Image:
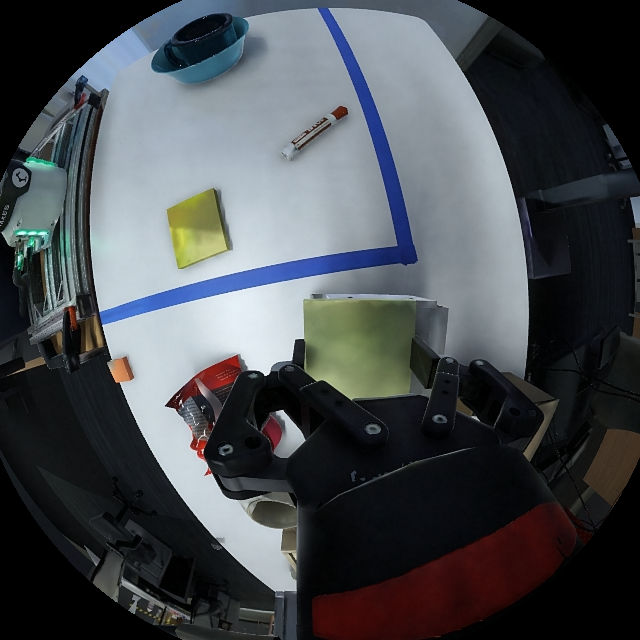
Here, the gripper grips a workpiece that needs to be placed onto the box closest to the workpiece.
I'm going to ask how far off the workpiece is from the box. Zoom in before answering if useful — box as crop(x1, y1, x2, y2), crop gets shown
crop(160, 150, 530, 520)
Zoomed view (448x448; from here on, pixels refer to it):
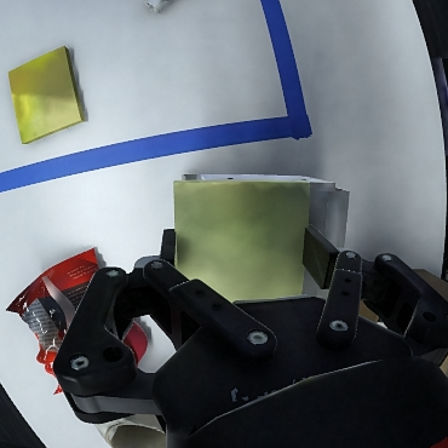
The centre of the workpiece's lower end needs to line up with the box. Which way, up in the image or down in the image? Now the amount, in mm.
Down, 22.7 mm
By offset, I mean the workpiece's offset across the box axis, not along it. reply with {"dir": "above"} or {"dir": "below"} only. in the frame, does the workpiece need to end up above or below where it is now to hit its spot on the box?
{"dir": "below"}
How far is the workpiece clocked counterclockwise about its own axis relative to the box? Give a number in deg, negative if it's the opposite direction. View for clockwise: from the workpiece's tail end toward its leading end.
1
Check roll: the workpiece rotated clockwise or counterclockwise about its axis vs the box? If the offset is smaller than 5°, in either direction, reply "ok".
ok
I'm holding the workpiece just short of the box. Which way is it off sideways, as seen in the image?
Left.
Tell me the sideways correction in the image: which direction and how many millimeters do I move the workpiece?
Right, 20.7 mm
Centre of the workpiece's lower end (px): [241, 244]
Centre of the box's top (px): [269, 274]
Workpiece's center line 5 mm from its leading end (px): [242, 246]
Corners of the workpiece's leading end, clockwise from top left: [174, 180], [305, 180], [295, 296], [177, 302]
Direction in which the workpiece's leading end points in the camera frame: [-0.03, -0.17, 0.98]
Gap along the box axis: 4.5 mm
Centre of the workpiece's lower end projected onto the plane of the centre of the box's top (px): [239, 241]
